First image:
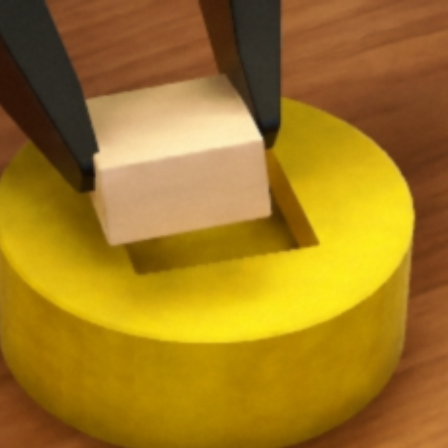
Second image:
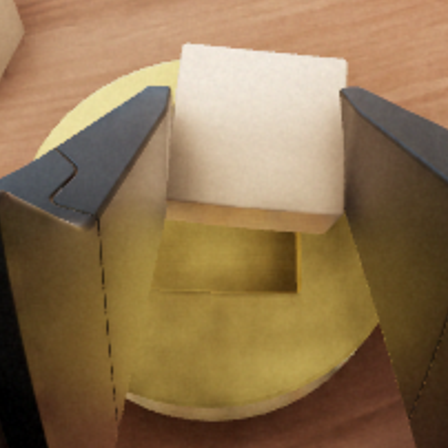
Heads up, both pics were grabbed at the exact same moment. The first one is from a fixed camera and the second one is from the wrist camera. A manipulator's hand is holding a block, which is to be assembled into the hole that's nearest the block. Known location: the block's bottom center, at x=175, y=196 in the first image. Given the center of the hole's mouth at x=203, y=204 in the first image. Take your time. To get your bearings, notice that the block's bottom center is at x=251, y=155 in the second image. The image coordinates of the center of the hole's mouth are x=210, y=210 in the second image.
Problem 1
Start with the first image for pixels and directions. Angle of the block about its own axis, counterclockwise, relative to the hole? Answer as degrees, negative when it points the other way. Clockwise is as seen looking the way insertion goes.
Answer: -4
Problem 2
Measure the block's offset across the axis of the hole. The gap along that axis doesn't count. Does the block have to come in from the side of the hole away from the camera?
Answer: No
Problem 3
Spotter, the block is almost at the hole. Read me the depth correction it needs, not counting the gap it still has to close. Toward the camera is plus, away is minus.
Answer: -9.3 mm
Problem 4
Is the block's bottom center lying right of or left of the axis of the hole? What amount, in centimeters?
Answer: 0.51 cm left
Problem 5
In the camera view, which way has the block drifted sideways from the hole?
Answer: To the left
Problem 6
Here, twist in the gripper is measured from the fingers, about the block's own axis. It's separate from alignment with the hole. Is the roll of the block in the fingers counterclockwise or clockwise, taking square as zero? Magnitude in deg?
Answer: 6° clockwise
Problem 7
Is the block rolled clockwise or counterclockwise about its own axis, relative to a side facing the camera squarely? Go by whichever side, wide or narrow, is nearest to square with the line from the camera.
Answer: Counterclockwise
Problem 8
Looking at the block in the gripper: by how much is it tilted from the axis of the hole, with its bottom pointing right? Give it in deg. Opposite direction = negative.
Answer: 7
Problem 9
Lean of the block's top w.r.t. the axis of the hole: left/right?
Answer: Left
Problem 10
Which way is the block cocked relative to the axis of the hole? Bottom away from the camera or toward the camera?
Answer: Toward
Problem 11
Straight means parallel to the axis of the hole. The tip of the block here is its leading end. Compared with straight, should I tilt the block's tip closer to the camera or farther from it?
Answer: Farther from the camera.
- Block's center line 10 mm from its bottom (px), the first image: x=169, y=146
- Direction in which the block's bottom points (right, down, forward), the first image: [0.10, 0.86, 0.50]
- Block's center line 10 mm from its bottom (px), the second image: x=256, y=137
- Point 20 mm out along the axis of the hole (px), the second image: x=206, y=161
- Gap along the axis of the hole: 0.89 cm
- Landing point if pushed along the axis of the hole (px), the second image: x=250, y=176
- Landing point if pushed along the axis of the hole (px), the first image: x=174, y=236
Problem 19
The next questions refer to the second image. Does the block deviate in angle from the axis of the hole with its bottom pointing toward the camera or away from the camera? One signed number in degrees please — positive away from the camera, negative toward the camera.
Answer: 11
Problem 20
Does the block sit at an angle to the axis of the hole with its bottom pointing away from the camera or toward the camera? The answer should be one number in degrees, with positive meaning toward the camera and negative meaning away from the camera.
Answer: -11
